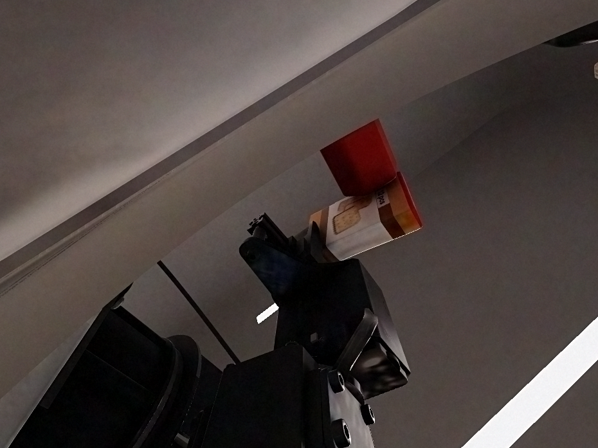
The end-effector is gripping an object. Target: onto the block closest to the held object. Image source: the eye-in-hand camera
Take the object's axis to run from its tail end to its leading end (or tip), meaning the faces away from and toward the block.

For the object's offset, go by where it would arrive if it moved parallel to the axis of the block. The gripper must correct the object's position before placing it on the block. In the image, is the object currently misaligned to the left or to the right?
To the left

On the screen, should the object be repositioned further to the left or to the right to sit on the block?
It should be repositioned further to the right.

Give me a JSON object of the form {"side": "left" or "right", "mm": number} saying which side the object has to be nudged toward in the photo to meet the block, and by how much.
{"side": "right", "mm": 21.0}

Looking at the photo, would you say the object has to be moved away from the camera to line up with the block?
Yes

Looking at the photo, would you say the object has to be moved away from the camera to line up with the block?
Yes

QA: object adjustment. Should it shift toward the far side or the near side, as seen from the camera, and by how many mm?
Far side, 20.2 mm

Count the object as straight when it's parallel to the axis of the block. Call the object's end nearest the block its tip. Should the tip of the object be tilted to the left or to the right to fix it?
The tip should be tilted to the right.

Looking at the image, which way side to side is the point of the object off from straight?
Left

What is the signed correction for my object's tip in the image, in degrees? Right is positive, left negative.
5°
